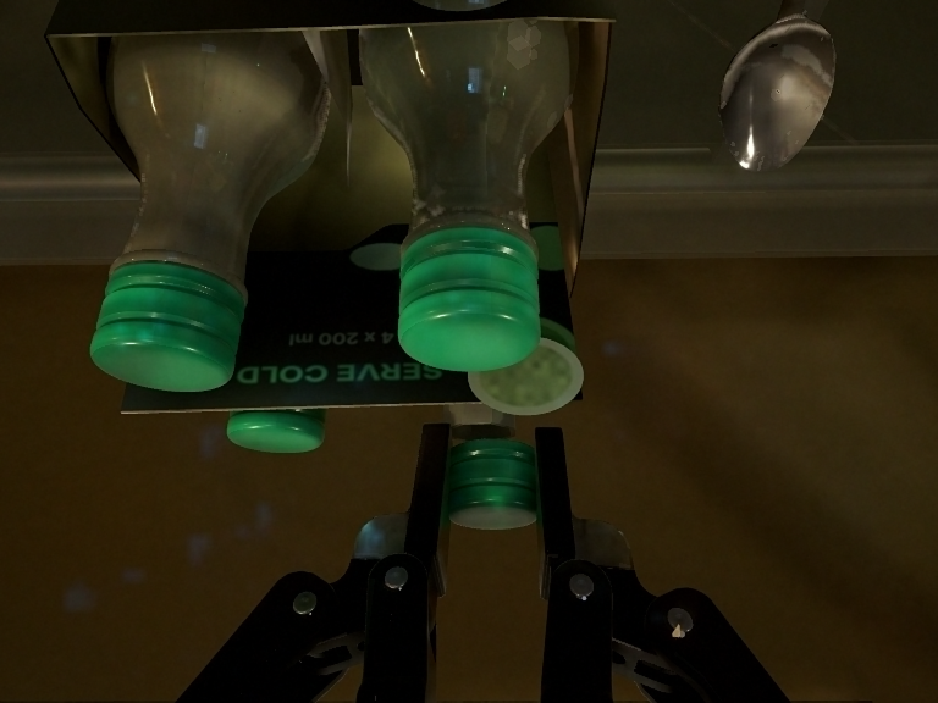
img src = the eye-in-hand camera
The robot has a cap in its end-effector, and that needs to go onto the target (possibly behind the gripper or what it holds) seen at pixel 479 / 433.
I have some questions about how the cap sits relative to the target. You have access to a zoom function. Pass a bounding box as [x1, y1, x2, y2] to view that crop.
[400, 360, 580, 540]
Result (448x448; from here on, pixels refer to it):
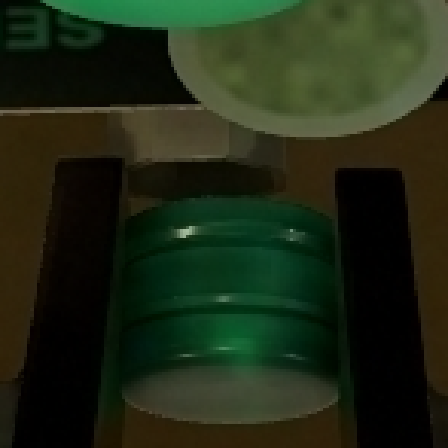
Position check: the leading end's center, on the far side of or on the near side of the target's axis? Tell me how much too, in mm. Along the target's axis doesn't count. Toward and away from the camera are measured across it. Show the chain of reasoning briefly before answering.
Leading end at (229, 238), target at (197, 182)
Gap along the axis ≈ 5.1 mm
Pushed straight on, it lands at (229, 193)
Its miss has a component of 10.7 px to the far side
Scale that way ≈ 2.57 px/mm
Offset = 10.7 / 2.57 = 4.2 mm
Answer: Far side, 4.2 mm
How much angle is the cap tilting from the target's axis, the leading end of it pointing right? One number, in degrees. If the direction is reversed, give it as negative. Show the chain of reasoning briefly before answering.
Leading end at (229, 238)
10 mm back along its center line: (228, 327)
If it were straight, that would be at (231, 330)
The difference has a component of 2.5 px left
At about 9.43 px/mm, that's 2.5 / 9.43 = 0.3 mm
Its back end leans asin(0.3 / 10) = 2° that way, so its leading end points right
Answer: 2
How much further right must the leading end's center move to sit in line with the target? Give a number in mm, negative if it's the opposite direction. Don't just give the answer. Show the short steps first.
Leading end at (229, 238), target at (197, 182)
Gap along the axis ≈ 5.1 mm
Pushed straight on, it lands at (229, 193)
Its miss has a component of 31.4 px right
Scale that way ≈ 9.15 px/mm
Offset = 31.4 / 9.15 = 3.4 mm
Answer: -3.4
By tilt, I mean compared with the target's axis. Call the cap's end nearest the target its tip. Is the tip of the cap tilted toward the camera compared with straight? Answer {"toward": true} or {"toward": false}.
{"toward": false}
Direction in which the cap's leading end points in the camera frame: [0.03, -0.85, 0.52]
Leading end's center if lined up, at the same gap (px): (197, 228)
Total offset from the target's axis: 5.4 mm
